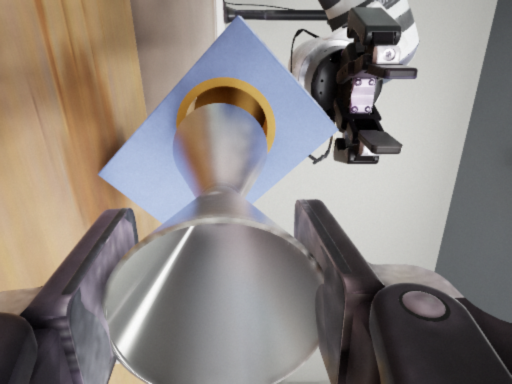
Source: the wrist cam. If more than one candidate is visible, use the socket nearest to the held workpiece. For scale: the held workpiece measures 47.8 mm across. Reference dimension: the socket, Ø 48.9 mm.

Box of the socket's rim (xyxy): [184, 86, 267, 167]
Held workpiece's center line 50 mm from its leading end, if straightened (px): (208, 198)
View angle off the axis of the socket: 17°
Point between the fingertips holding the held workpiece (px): (217, 238)
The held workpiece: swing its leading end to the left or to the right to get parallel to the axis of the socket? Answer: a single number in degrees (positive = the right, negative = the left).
4
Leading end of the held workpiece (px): (220, 151)
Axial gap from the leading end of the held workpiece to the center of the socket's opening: 32 mm
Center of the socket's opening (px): (226, 129)
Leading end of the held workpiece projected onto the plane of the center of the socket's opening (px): (225, 132)
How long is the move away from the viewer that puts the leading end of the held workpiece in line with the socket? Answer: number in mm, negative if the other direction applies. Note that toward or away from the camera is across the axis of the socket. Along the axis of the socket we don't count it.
-2
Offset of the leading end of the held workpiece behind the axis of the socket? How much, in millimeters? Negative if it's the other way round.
2
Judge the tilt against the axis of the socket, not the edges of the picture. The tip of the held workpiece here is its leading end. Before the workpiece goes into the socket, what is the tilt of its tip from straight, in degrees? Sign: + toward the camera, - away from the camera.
-6°
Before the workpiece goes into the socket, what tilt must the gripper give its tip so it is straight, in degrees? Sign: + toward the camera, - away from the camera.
+6°
